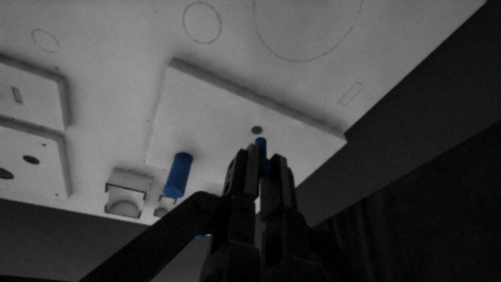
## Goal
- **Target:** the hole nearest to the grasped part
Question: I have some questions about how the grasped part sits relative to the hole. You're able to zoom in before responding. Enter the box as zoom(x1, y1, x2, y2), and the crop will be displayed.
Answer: zoom(210, 80, 310, 180)
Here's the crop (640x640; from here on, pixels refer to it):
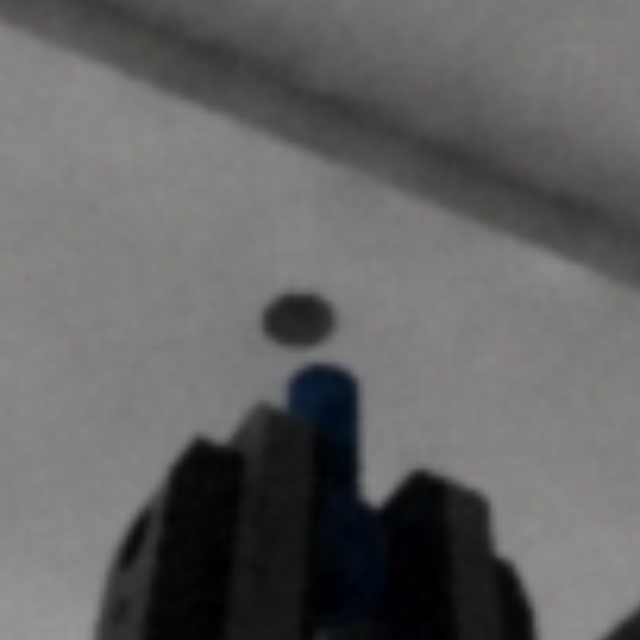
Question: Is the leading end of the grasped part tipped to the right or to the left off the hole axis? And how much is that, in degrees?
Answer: Unclear from this view: somewhere between 18° left and 14° right. A closer look or another angle would help.
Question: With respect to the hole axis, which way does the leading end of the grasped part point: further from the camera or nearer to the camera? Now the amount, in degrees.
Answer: Unclear from this view: somewhere between 26° nearer and 9° further. I'd look again from closer, or from another side.
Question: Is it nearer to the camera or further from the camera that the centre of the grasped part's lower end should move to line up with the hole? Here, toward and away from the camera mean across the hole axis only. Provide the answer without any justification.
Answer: Further
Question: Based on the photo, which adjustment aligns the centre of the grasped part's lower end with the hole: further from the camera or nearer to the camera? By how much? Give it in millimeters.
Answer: 6.2 mm further
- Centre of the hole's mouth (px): (299, 321)
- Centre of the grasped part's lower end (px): (322, 387)
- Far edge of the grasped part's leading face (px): (324, 413)
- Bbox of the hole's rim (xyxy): [263, 294, 335, 348]
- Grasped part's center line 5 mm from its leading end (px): (322, 419)
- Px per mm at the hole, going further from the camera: 6.0
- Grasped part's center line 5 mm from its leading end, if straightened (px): (324, 419)
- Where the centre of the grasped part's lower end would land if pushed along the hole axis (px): (316, 282)
